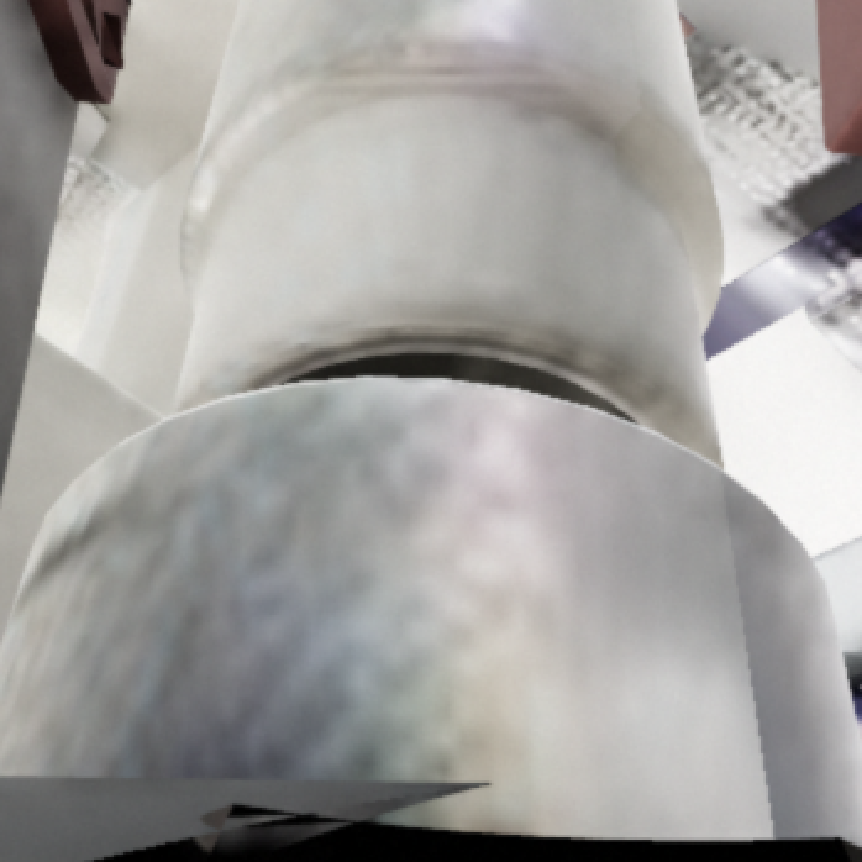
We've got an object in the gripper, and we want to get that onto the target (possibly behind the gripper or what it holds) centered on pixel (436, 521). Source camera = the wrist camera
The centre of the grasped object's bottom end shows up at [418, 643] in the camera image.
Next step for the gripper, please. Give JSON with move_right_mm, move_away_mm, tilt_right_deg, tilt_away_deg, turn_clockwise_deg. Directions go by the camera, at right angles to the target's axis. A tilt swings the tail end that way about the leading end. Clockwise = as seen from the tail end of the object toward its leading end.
{"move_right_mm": 1.1, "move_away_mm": 7.5, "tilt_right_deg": 1, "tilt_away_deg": 0, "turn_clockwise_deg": 0}
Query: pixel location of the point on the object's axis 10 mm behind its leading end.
[411, 760]
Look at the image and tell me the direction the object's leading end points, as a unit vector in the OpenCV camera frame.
[0.11, -0.67, 0.73]
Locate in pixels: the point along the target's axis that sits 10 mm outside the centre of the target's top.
[432, 612]
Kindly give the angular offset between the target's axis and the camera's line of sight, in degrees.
53 deg
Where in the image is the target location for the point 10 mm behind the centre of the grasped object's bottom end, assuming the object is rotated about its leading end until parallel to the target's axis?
[413, 760]
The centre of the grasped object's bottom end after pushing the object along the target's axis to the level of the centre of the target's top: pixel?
[426, 470]
